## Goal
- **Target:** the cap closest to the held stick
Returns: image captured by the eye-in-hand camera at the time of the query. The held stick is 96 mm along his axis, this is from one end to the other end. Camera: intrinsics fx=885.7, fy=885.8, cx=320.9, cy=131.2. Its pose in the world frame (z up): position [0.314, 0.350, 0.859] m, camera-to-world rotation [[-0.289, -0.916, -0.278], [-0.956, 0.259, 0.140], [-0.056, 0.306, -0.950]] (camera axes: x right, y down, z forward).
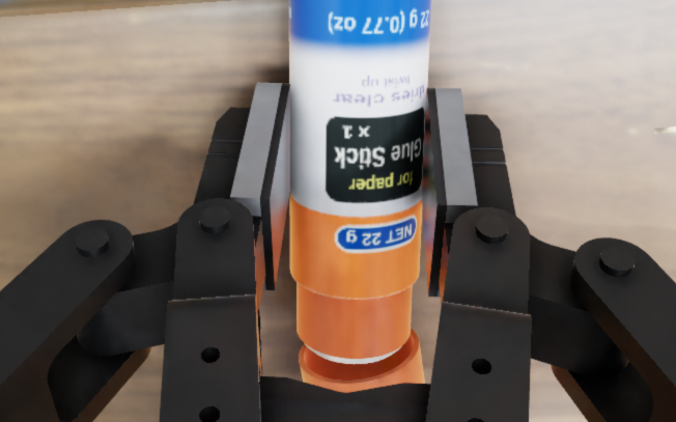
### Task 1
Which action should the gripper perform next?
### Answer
Tilt the held stick's rear end 9 degrees to the left, pivoting on its leading end. Move the held stick 0.8 mm to the right and 3.8 mm further from the camera. Then slide it straight in.

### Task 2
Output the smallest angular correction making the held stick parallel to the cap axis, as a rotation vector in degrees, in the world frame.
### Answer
[0, 0, 10]

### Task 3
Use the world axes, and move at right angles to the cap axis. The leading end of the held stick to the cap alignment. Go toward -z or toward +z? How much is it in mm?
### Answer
3.8 mm -z

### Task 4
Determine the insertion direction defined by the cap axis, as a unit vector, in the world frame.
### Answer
[-0.99, 0.13, 0.00]

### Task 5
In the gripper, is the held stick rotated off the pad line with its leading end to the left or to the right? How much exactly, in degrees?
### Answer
0 degrees

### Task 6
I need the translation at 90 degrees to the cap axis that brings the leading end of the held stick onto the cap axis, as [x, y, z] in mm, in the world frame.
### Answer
[-0.1, -0.4, -3.8]

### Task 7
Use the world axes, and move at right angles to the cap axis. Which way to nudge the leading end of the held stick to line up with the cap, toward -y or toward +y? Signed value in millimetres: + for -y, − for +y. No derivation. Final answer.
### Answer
0.4

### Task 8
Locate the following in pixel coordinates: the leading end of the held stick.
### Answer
[353, 337]

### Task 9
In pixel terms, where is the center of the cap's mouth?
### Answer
[358, 347]

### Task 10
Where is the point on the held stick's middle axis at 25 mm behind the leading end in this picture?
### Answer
[355, 233]

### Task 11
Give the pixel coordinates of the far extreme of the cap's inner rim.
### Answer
[353, 320]

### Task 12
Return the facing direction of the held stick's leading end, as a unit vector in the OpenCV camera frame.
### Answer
[-0.01, 0.95, 0.30]

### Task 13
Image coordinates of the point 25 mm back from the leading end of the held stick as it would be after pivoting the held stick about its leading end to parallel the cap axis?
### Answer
[335, 234]

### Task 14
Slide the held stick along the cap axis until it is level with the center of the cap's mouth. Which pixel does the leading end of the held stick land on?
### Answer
[356, 357]

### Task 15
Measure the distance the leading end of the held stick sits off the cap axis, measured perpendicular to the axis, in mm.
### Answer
3.8
